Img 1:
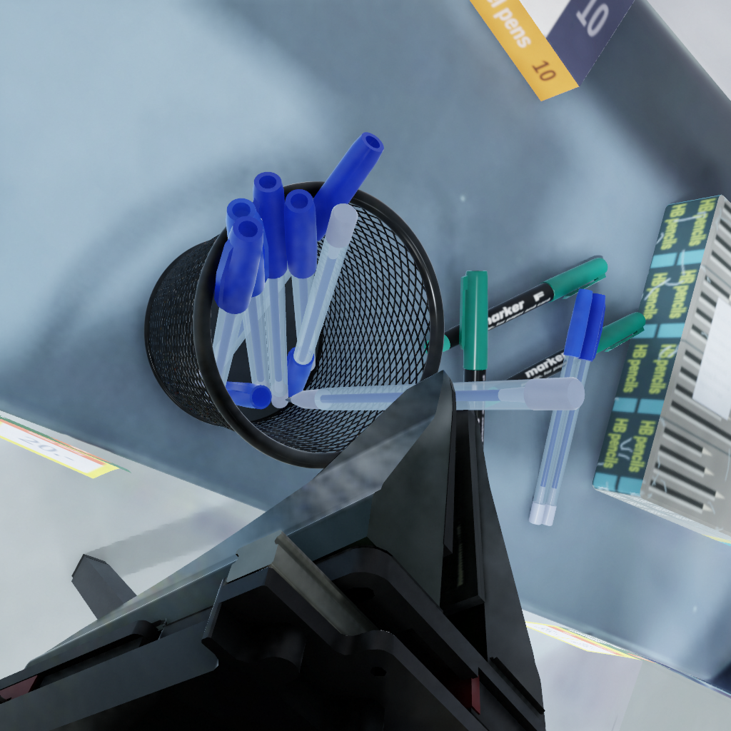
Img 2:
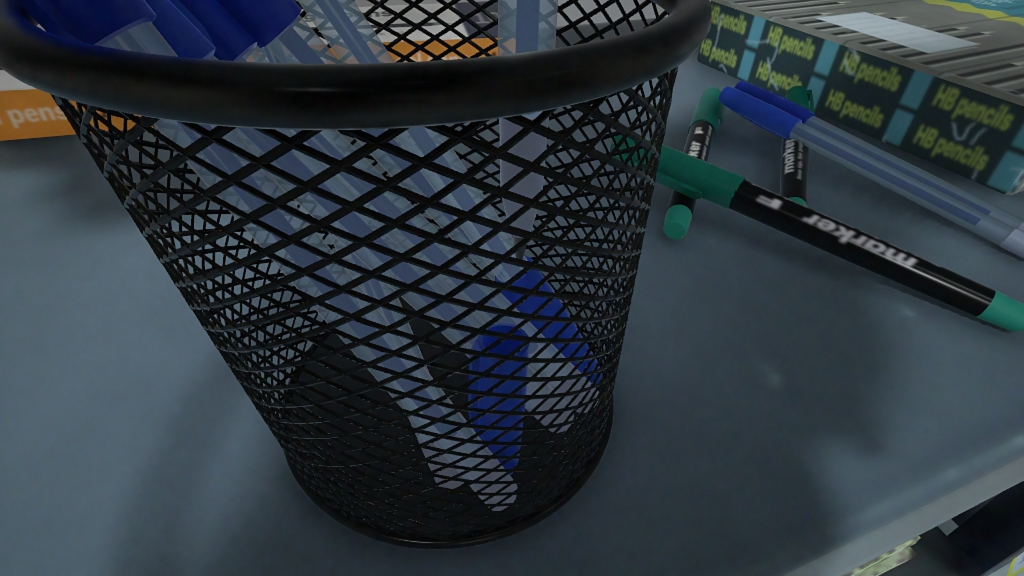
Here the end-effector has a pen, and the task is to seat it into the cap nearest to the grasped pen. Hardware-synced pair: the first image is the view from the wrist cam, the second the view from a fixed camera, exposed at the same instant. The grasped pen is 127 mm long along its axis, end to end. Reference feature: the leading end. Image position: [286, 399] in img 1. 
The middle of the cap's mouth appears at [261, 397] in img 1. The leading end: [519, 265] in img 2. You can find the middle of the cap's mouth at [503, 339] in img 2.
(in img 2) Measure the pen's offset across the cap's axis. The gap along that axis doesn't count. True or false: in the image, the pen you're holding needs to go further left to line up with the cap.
True
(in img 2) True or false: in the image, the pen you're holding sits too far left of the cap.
False
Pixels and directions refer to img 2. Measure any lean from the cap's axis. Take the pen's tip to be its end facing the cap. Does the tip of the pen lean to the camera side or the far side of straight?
It leans to the camera side, by 6°.
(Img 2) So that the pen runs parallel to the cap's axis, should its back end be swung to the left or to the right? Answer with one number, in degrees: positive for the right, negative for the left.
1
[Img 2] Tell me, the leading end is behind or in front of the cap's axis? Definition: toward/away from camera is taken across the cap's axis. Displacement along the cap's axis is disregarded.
behind
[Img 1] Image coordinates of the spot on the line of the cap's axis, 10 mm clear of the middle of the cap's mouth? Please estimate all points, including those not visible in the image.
[272, 398]
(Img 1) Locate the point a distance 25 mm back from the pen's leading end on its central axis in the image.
[323, 399]
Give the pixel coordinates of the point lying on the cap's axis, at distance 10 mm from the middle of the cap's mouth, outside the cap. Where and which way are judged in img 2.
[504, 297]
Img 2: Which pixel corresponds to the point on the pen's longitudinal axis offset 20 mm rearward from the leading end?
[523, 146]
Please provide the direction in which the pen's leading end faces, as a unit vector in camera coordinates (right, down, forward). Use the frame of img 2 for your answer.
[-0.02, 0.84, 0.55]
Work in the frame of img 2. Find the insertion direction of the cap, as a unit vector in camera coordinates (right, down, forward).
[-0.03, 0.77, 0.63]
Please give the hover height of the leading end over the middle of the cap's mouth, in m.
0.015 m
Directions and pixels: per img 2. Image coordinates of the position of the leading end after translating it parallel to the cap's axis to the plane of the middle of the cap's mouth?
[515, 331]
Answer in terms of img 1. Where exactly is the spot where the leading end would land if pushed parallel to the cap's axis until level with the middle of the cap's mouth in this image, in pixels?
[268, 397]
